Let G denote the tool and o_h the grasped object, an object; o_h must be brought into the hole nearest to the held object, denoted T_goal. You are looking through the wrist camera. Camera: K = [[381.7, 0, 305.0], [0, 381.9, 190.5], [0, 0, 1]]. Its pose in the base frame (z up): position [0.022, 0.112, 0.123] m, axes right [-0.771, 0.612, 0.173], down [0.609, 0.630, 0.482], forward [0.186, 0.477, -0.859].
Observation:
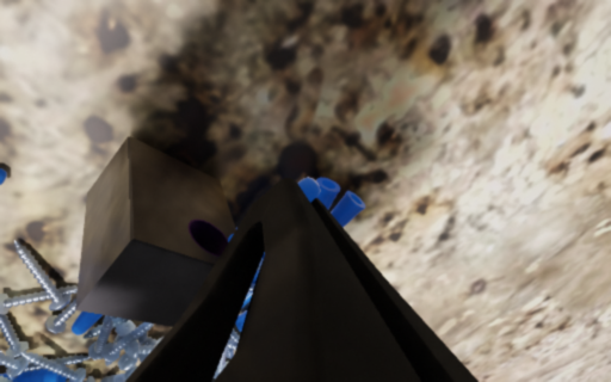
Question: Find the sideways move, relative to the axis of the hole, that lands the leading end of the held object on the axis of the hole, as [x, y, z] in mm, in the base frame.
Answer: [1.4, -7.9, -2.3]

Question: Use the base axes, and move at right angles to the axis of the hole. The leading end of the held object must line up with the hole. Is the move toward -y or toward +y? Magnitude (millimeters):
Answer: 7.9 mm -y

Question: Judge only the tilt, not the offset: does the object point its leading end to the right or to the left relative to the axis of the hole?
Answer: left

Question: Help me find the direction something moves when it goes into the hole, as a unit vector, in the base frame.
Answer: [0.99, 0.17, 0.00]

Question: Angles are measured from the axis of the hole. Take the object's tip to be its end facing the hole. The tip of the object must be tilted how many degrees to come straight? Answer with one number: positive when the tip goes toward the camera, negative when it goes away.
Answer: +3°

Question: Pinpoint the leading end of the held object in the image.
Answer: [241, 248]

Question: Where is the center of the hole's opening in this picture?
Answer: [210, 237]

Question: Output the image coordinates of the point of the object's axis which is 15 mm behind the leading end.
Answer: [279, 214]

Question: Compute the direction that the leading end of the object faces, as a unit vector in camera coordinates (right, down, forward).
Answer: [-0.71, 0.63, 0.30]

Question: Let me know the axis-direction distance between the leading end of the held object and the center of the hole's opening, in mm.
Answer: 3.0

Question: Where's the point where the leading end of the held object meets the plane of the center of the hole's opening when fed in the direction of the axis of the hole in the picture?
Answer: [234, 256]

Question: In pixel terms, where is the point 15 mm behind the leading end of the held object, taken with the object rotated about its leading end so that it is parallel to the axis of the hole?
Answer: [276, 210]

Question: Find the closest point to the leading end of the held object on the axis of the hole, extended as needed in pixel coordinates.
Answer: [216, 229]
